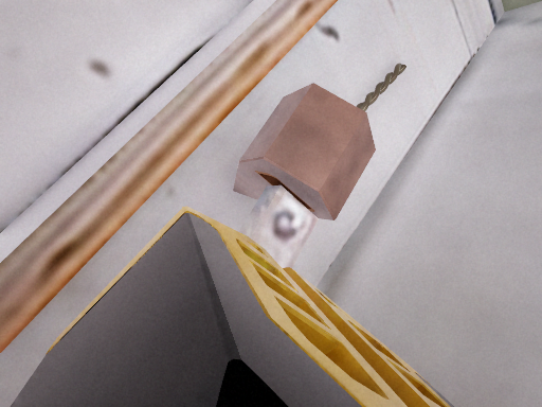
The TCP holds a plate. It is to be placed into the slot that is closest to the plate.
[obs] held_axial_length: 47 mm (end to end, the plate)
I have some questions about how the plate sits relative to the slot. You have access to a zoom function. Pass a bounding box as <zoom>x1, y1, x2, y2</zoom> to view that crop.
<zoom>240, 120, 390, 270</zoom>
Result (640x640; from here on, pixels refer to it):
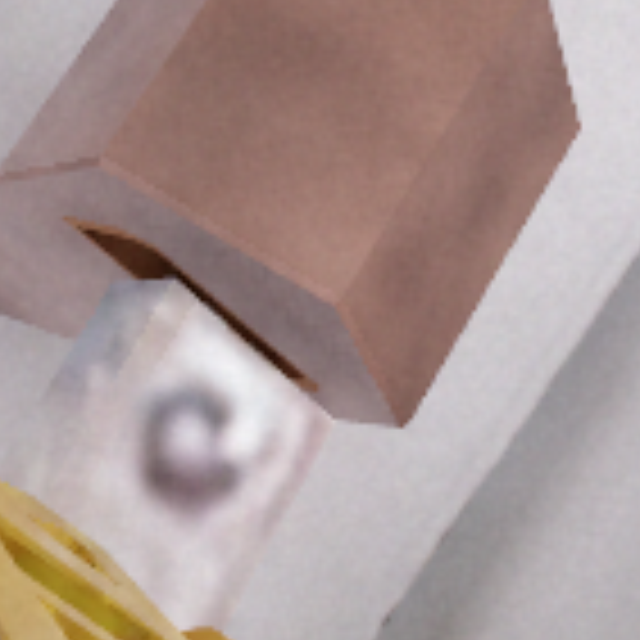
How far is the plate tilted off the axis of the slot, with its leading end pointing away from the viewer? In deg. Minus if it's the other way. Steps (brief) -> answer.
Leading end at (236, 342)
10 mm back along its center line: (159, 476)
If it were straight, that would be at (153, 475)
The difference has a component of 2.1 px toward the viewer
At about 3.09 px/mm, that's 2.1 / 3.09 = 0.7 mm
Its rear end leans asin(0.7 / 10) = 4° that way, so its leading end points away from the viewer
Final answer: 4
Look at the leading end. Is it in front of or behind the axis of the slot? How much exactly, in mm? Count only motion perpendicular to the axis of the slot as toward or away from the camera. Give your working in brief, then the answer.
Leading end at (236, 342), slot at (193, 304)
Gap along the axis ≈ 3.9 mm
Pushed straight in, it lands at (267, 292)
Its miss has a component of 49.6 px toward the viewer
Scale that way ≈ 4.62 px/mm
Offset = 49.6 / 4.62 = 10.7 mm
Final answer: 10.7 mm in front
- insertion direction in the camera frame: [0.52, -0.82, 0.24]
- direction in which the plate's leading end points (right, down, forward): [0.48, -0.82, 0.31]
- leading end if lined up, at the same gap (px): (164, 349)
